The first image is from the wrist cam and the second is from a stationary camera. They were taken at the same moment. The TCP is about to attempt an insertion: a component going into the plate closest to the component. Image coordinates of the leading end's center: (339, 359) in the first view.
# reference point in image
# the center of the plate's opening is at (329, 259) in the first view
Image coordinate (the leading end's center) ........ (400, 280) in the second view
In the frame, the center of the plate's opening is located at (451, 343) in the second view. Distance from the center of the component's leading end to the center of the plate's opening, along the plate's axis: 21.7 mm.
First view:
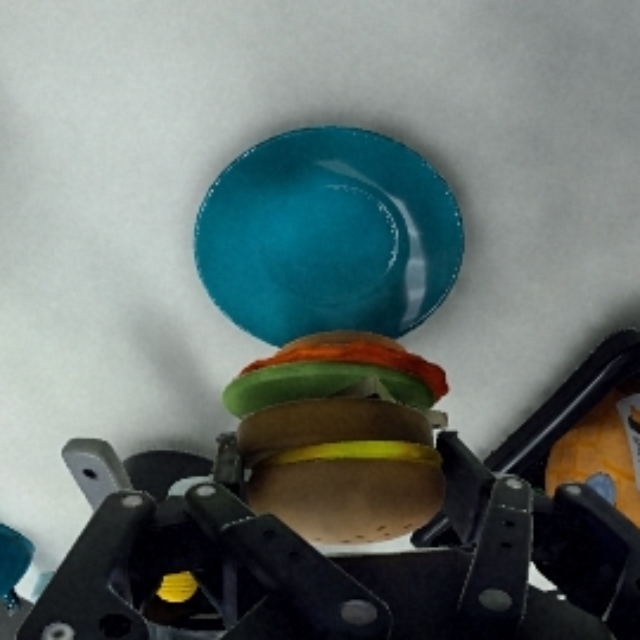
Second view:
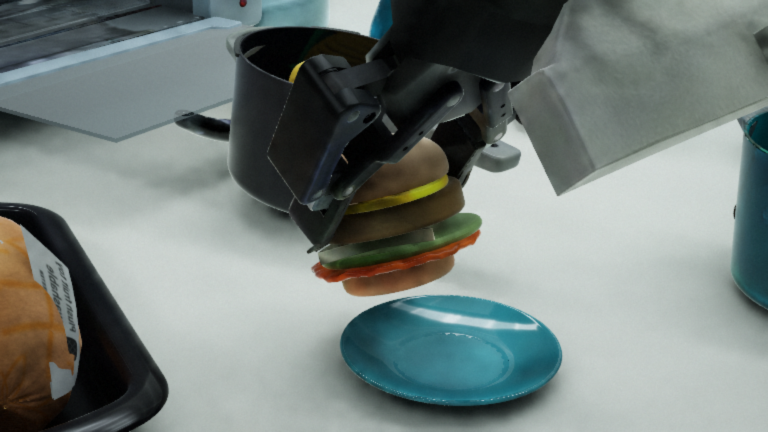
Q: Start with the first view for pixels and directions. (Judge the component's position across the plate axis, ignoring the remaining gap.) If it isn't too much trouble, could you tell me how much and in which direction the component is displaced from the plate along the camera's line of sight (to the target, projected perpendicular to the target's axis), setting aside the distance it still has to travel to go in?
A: 29.5 mm away from the camera
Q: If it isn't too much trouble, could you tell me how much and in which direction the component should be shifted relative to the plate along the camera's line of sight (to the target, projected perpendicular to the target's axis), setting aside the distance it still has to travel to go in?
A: 29.5 mm toward the camera
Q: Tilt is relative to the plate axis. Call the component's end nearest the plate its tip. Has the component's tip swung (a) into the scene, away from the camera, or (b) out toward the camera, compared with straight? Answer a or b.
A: b
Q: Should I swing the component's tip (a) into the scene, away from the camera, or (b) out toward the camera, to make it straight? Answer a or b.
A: a
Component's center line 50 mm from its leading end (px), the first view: (345, 495)
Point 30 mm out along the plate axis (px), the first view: (334, 312)
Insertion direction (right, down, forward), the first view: [0.11, -0.77, 0.63]
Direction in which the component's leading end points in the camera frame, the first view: [0.03, -0.94, 0.34]
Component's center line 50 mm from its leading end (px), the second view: (374, 175)
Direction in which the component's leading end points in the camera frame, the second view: [0.24, 0.96, 0.16]
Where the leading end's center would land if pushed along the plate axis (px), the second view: (399, 323)
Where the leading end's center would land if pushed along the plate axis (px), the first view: (336, 320)
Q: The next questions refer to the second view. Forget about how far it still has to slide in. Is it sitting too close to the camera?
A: No
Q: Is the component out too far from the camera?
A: Yes
